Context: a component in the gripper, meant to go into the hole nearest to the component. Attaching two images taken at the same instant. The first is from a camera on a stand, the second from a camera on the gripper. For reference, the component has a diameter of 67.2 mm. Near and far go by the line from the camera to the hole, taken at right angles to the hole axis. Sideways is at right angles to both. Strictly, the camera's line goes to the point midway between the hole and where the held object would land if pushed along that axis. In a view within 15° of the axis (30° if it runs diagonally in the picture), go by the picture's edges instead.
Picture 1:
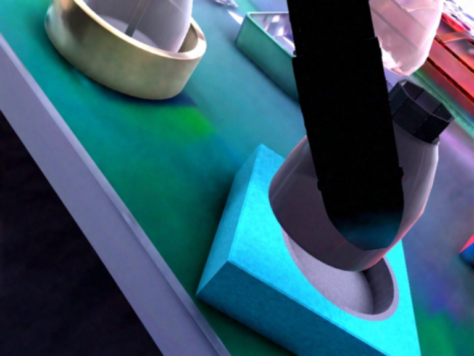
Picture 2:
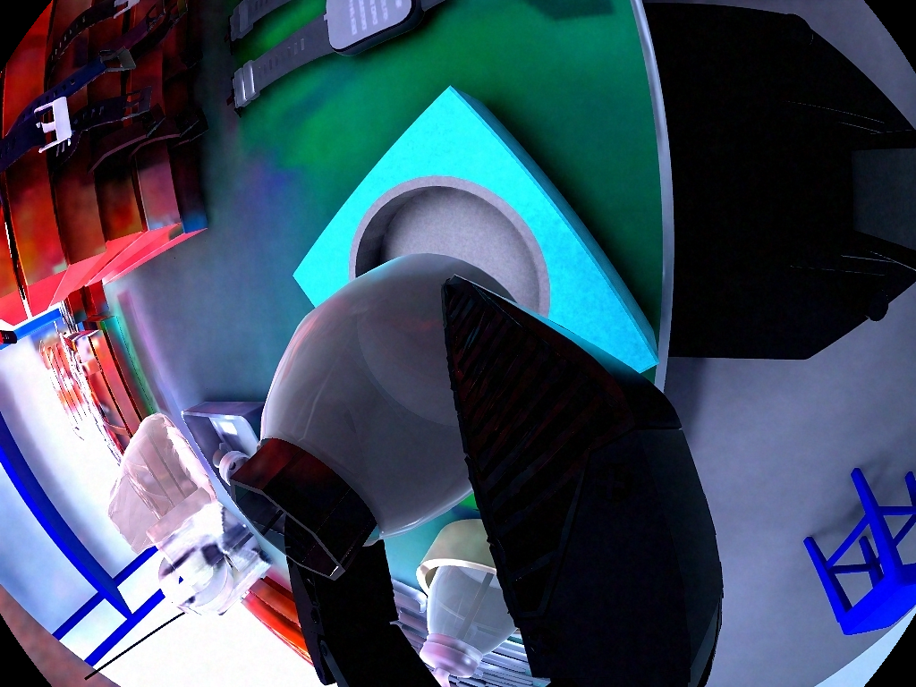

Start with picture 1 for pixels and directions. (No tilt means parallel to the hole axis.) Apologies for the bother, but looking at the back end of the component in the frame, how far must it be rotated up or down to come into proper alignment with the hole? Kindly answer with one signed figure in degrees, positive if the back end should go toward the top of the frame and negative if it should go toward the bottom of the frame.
-3°
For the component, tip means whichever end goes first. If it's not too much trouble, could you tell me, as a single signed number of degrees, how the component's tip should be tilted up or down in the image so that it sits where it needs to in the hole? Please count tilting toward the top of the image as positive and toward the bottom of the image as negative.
+3°
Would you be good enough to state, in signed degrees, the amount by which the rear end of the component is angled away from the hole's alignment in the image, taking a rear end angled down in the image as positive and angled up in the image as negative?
-3°
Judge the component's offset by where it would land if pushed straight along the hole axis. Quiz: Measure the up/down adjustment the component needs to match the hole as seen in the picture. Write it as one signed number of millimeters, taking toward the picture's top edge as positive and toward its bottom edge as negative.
-19 mm
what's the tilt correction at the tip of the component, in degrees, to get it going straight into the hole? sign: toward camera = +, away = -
+2°
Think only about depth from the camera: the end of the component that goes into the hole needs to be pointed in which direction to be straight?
Toward the camera
